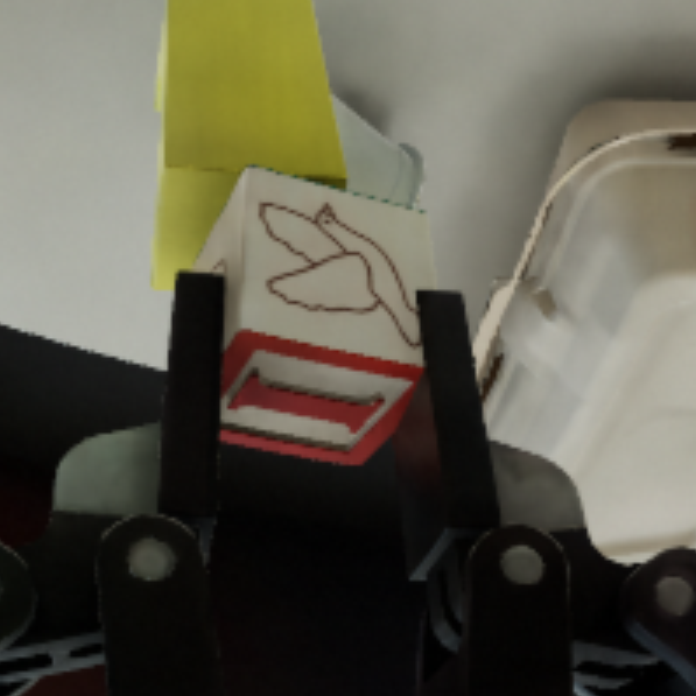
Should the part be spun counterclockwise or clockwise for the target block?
Counterclockwise

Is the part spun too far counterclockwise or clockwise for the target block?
Clockwise

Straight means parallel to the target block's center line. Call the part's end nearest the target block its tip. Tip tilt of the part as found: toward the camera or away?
As found, the tip is tilted 4° toward the camera.

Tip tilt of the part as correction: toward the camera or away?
As correction, the tip should be tilted 4° away from the camera.

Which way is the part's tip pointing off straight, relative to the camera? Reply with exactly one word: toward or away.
toward

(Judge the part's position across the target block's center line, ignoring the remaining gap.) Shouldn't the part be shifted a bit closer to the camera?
No

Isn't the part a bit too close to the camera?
Yes

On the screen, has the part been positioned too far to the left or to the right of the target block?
It has been positioned too far to the right.

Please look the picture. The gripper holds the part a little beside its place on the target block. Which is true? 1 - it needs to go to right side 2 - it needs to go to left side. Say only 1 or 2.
2

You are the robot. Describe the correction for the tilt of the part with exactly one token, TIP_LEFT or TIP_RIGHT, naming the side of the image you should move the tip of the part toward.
TIP_LEFT
